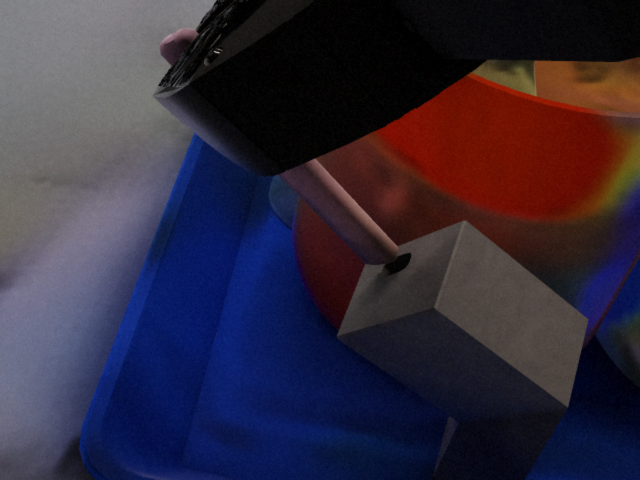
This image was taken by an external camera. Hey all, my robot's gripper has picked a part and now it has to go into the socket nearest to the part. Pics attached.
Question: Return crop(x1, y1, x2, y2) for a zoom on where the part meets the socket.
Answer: crop(280, 160, 460, 340)
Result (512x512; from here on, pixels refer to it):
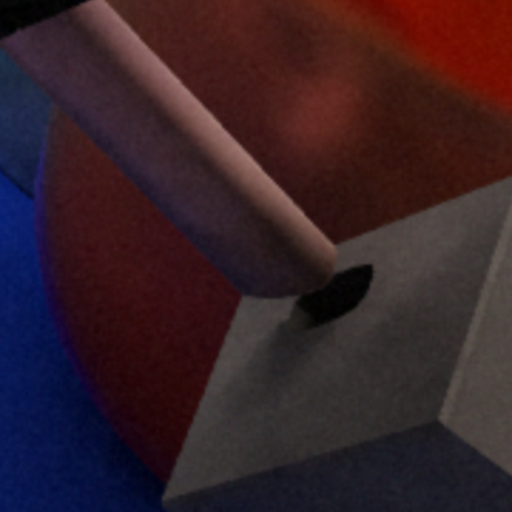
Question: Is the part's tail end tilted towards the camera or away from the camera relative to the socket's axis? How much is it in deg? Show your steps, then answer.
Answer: If it were straight, the part would be seen about 65° from end-on
It's seen about 56° from end-on
Its tail end leans 65 - 56 = 9° towards the camera, so its leading end points away from the camera
Final answer: towards, 9 degrees
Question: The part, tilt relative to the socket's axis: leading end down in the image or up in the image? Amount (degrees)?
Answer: down, 8 degrees
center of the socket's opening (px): (329, 298)
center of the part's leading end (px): (298, 281)
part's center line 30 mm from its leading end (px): (113, 88)
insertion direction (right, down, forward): [0.75, 0.55, 0.36]
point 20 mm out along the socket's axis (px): (180, 186)
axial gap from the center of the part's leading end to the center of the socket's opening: 3.1 mm
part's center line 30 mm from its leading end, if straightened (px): (69, 110)
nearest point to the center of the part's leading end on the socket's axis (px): (306, 281)
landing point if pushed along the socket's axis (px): (321, 298)
